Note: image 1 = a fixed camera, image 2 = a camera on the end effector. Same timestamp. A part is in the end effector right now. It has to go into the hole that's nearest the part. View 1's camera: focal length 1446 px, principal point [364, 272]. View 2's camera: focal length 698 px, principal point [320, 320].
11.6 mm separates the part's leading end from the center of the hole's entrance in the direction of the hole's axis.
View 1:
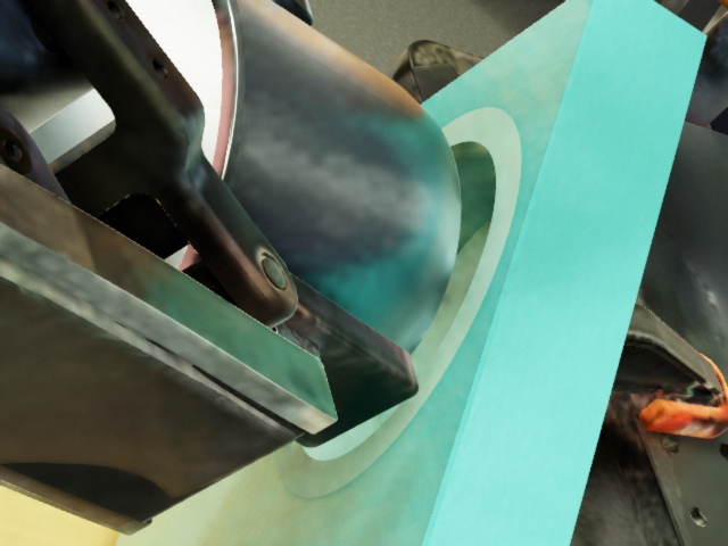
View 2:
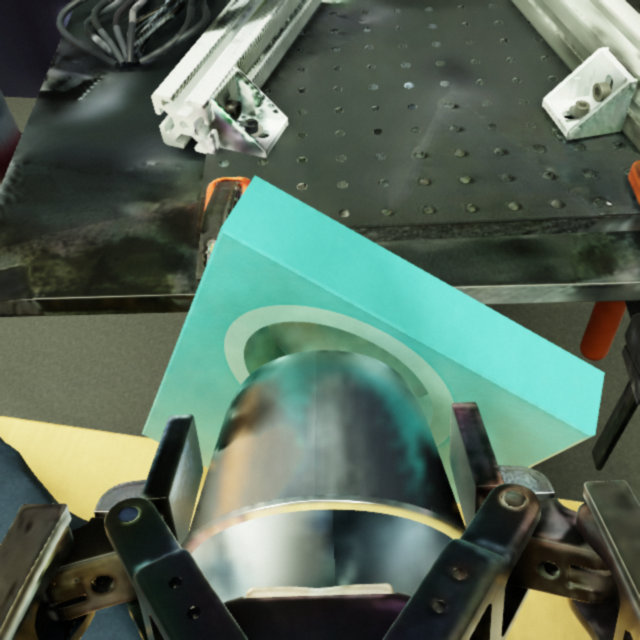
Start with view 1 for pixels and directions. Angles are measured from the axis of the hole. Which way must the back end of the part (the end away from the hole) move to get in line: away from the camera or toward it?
Away from the camera
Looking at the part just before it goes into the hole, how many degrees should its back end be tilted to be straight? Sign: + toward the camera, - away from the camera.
-20°
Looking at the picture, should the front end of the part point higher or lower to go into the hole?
lower
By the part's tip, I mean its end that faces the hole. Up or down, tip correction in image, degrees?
Down 10°
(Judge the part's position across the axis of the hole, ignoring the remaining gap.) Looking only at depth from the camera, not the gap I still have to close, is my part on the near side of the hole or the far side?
It's on the near side.
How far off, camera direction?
5.2 mm too close to the camera.
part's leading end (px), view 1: [359, 249]
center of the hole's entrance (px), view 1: [390, 297]
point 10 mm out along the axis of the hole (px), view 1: [346, 273]
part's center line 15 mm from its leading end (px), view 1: [294, 230]
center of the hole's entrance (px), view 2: [335, 388]
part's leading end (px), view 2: [324, 405]
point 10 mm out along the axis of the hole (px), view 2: [324, 412]
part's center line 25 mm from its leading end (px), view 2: [325, 474]
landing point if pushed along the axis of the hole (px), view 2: [336, 376]
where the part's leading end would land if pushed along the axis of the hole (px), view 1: [411, 277]
